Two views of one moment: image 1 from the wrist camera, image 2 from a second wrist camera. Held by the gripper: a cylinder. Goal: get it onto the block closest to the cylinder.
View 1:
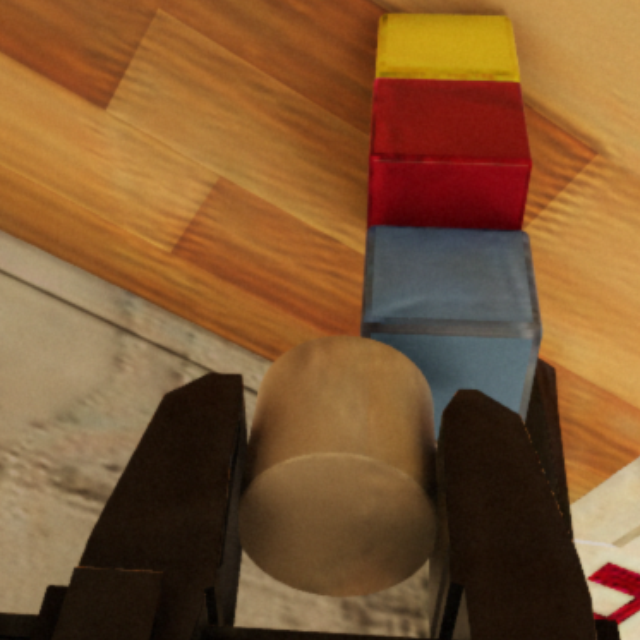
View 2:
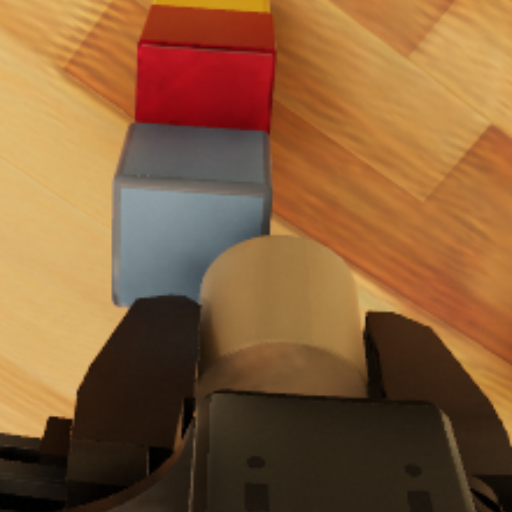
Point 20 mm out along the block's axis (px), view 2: [184, 308]
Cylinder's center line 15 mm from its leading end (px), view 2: [279, 350]
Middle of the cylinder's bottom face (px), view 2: [278, 295]
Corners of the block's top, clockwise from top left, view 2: [111, 178], [273, 188], [262, 319], [111, 310]
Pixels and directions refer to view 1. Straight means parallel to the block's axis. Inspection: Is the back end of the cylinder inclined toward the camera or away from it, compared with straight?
The back end is inclined 8° toward the camera.
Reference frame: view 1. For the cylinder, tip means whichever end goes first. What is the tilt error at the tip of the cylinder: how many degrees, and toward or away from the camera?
8° away from the camera
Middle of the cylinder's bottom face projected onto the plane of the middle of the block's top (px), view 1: [347, 371]
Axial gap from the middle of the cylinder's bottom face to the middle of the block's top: 0.008 m
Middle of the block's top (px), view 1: [445, 390]
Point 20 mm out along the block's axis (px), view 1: [448, 478]
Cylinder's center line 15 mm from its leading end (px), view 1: [340, 466]
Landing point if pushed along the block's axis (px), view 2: [277, 273]
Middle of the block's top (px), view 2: [189, 252]
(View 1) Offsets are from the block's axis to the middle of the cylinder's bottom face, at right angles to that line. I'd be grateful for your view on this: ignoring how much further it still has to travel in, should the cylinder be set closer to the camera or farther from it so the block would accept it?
farther
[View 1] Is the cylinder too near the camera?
Yes
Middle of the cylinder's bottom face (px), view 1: [345, 406]
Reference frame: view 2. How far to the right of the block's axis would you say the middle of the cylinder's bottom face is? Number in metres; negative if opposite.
0.017
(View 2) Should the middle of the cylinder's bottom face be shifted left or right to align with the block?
Left
